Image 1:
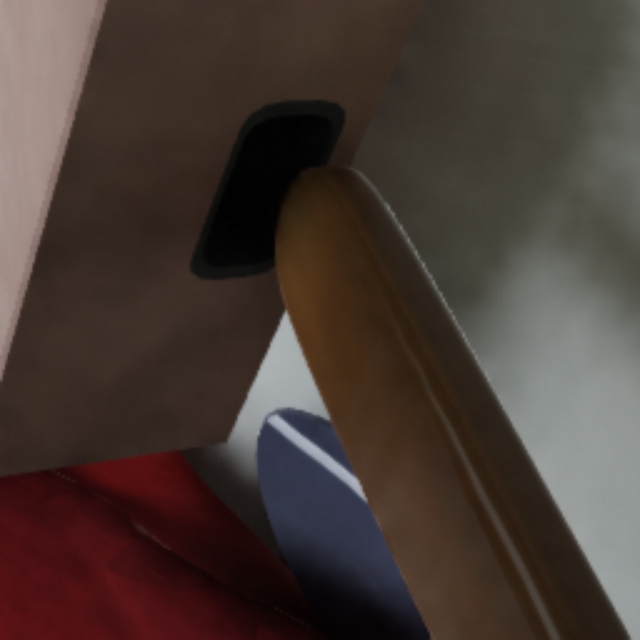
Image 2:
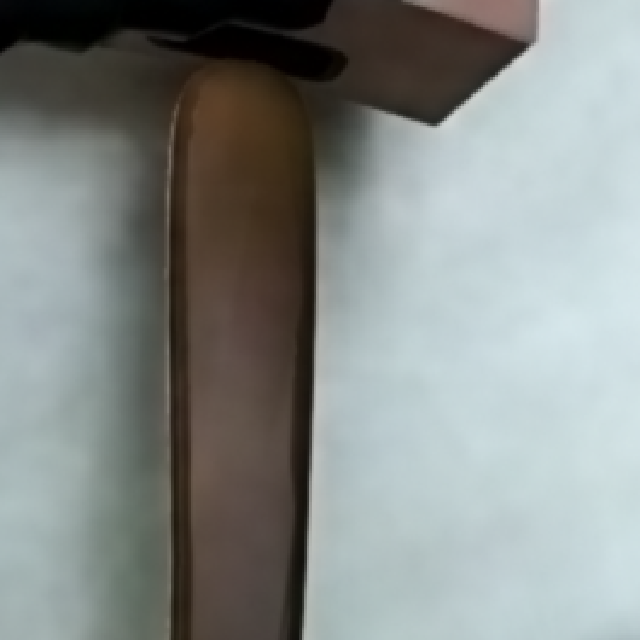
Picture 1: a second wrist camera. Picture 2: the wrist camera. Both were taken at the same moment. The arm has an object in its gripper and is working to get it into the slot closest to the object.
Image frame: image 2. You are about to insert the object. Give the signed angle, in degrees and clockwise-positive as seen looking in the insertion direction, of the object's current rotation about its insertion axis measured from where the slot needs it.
-1.7°

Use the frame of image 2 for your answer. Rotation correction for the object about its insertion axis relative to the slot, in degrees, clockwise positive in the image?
+1.7

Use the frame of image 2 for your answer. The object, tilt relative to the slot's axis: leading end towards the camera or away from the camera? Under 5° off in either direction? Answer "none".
none

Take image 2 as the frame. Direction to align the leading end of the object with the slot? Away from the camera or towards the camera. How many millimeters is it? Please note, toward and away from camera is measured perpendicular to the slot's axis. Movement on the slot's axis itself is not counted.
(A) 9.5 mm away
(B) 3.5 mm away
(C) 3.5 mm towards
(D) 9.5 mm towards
C

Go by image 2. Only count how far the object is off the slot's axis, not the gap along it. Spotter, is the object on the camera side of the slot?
No

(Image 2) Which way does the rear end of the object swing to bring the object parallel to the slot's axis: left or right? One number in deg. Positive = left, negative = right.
4.1

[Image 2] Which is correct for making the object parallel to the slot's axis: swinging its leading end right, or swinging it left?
Right
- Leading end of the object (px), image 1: [303, 194]
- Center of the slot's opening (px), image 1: [265, 194]
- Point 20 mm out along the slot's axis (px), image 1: [337, 358]
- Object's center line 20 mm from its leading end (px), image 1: [377, 348]
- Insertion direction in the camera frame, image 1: [-0.40, -0.68, 0.61]
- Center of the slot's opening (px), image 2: [247, 46]
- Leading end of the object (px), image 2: [245, 65]
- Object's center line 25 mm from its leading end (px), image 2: [241, 225]
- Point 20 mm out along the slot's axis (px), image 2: [231, 173]
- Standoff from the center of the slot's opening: 1.0 mm
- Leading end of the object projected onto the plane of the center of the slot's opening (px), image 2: [246, 59]
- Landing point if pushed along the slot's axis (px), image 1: [300, 186]
